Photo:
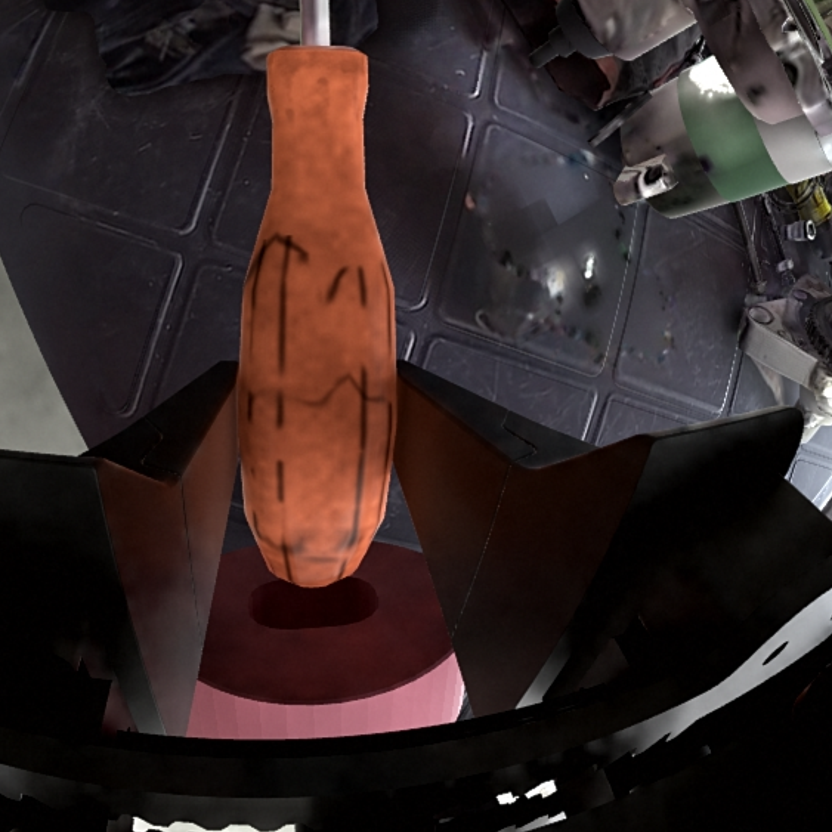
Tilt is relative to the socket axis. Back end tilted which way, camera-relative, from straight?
Toward the camera.

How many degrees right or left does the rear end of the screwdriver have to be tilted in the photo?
3° left.

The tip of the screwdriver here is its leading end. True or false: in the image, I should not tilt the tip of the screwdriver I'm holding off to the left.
True

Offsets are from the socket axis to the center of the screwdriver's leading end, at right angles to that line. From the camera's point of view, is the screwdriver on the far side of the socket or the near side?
The near side

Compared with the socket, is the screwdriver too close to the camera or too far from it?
Too close

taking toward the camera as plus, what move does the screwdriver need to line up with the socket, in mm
-8.5 mm
